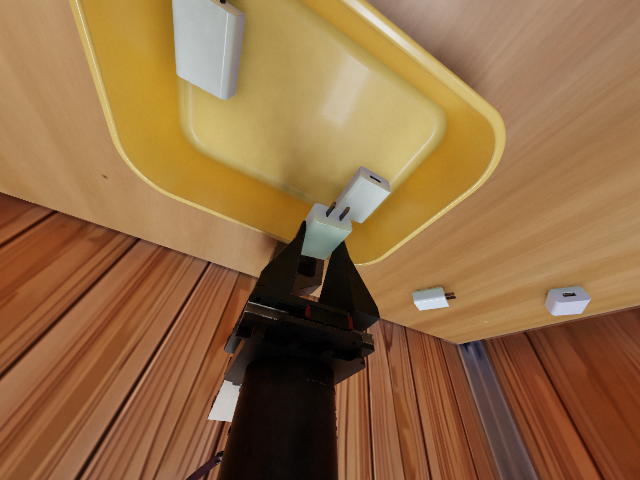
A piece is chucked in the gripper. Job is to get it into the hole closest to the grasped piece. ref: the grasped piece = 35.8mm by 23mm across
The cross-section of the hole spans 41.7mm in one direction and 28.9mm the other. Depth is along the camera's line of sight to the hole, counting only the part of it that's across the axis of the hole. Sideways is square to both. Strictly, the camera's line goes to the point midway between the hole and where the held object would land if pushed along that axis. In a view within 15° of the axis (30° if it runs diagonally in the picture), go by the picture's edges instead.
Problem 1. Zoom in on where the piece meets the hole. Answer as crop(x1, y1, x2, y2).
crop(210, 190, 350, 330)
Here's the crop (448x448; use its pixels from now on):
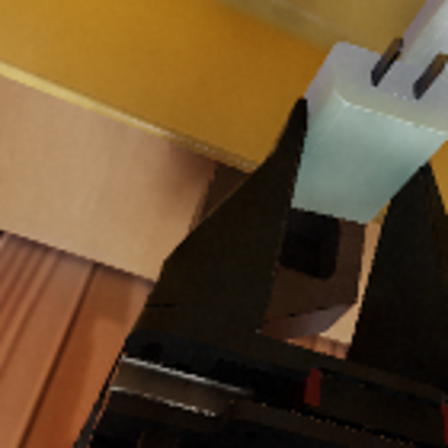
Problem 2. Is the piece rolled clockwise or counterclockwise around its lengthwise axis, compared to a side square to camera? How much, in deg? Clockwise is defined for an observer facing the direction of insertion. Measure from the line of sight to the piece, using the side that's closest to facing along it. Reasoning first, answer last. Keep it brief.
Across its leading end, its midline runs from (268, 170) to (372, 196)
Square to the camera, that would run from (276, 149) to (367, 218)
So it's rolled about 30° counterclockwise
Answer: 30 degrees counterclockwise
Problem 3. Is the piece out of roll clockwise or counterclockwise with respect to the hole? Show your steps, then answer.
Across its leading end, its midline runs from (268, 170) to (372, 196)
Matched to the hole, that would run from (269, 162) to (372, 203)
So it's rolled about 10° counterclockwise
Answer: counterclockwise
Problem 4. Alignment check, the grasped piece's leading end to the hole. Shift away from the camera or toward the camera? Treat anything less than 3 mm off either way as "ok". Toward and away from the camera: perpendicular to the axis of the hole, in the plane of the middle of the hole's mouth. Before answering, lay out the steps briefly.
Leading end at (322, 183), hole at (286, 231)
Gap along the axis ≈ 37.2 mm
Pushed straight in, it lands at (279, 239)
Its miss has a component of 11.1 px toward the camera
Scale that way ≈ 2.26 px/mm
Offset = 11.1 / 2.26 = 4.9 mm
Answer: away
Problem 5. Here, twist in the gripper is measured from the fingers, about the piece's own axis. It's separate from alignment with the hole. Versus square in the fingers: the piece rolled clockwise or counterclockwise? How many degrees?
8 degrees counterclockwise
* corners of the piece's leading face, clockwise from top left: (270, 141), (370, 168), (374, 226), (266, 201)
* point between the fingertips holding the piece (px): (344, 157)
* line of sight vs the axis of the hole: 37 degrees
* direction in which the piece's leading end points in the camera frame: [-0.44, 0.56, 0.70]
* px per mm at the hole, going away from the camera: 2.2
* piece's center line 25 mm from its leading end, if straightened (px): (357, 137)
